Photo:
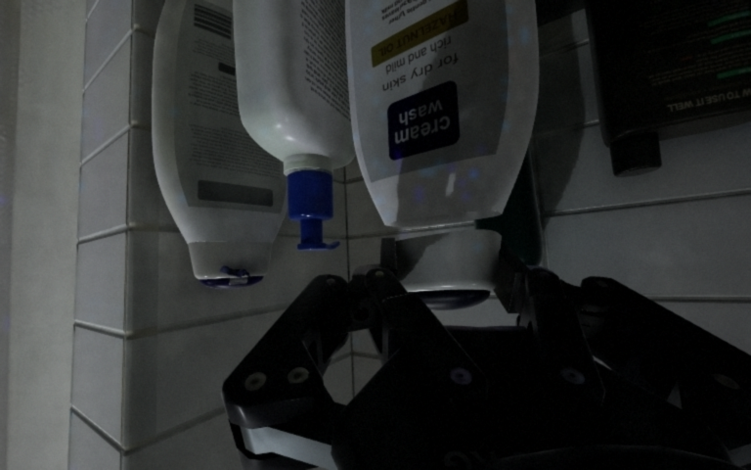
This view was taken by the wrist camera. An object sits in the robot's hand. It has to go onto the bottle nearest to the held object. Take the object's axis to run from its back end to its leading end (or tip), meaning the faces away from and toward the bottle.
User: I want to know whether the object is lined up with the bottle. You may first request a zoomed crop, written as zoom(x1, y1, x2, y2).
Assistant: zoom(350, 170, 550, 370)
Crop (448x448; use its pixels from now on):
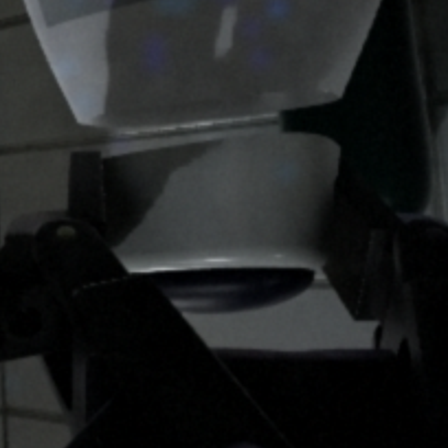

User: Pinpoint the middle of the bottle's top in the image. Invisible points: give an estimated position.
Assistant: (201, 111)

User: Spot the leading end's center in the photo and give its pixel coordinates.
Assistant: (202, 160)

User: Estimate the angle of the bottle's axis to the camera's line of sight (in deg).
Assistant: 83 deg

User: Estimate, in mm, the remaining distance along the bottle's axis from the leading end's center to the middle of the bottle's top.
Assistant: 11.2 mm

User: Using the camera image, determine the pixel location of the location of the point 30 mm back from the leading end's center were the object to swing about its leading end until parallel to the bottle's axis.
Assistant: (211, 291)

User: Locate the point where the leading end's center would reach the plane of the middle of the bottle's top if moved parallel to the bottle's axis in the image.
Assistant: (199, 112)

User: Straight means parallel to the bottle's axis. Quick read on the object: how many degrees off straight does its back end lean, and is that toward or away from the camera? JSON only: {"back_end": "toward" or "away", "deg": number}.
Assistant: {"back_end": "toward", "deg": 10}

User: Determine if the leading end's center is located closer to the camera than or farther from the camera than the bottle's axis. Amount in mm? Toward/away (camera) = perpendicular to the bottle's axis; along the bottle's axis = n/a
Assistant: Unclear from this view: probably between 0.0 mm and 17.0 mm farther. A closer look or another angle would help.

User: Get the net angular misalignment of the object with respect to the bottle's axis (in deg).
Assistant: 10 deg
